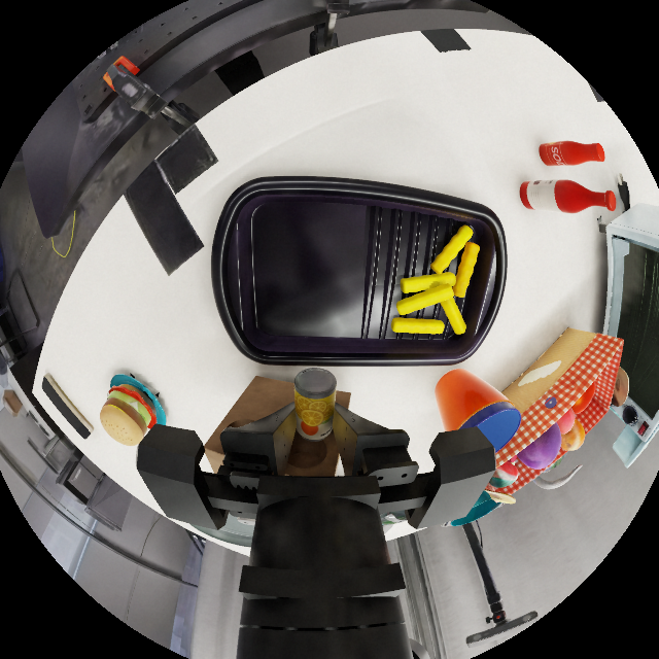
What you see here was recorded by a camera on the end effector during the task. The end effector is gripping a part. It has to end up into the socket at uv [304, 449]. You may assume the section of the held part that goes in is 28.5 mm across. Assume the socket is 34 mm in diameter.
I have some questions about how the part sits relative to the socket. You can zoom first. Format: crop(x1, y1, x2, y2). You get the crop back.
crop(230, 340, 380, 490)
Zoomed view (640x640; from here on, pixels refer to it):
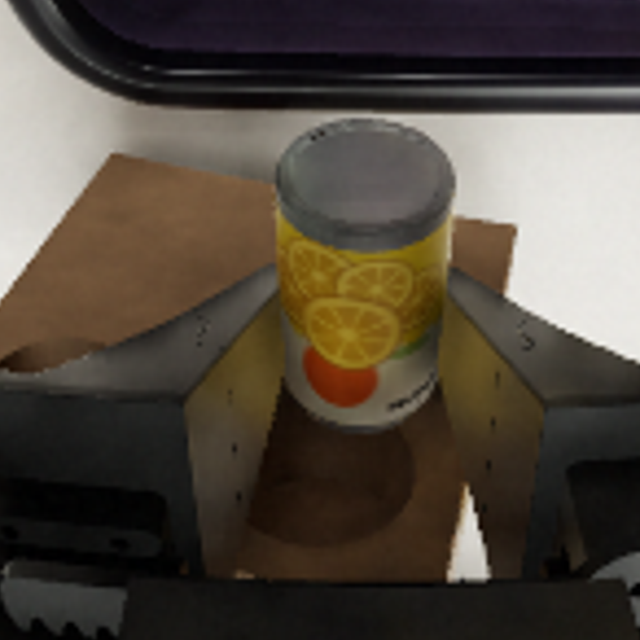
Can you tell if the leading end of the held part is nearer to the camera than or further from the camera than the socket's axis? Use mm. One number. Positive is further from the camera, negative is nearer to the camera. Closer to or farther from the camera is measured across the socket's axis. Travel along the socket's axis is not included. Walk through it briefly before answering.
Leading end at [359, 385], socket at [318, 468]
Gap along the axis ≈ 1.6 mm
Pushed straight in, it lands at [359, 391]
Its miss has a component of 77.9 px further from the camera
Scale that way ≈ 4.15 px/mm
Offset = 77.9 / 4.15 = 18.8 mm
Final answer: 18.8
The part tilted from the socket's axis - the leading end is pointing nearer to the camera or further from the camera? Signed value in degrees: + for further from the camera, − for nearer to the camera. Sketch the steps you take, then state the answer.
If it were straight, the part would be seen about 42° from end-on
It's seen about 38° from end-on
Its tail end leans 42 - 38 = 4° nearer to the camera, so its leading end points further from the camera
Final answer: 4
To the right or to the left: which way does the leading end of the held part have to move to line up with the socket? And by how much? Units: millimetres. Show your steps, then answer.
Leading end at [359, 385], socket at [318, 468]
Gap along the axis ≈ 1.6 mm
Pushed straight in, it lands at [359, 391]
Its miss has a component of 40.6 px to the right
Scale that way ≈ 5.57 px/mm
Offset = 40.6 / 5.57 = 7.3 mm
Final answer: 7.3 mm left
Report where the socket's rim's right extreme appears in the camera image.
[416, 469]
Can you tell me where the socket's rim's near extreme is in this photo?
[316, 547]
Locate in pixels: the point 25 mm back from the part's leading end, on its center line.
[362, 295]
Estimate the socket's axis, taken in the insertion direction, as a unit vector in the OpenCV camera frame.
[-0.06, 0.91, 0.41]
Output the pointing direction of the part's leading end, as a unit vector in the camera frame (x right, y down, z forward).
[-0.06, 0.88, 0.47]
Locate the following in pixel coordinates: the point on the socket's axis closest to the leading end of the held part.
[318, 462]
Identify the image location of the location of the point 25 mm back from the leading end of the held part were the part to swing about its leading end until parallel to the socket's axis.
[363, 289]
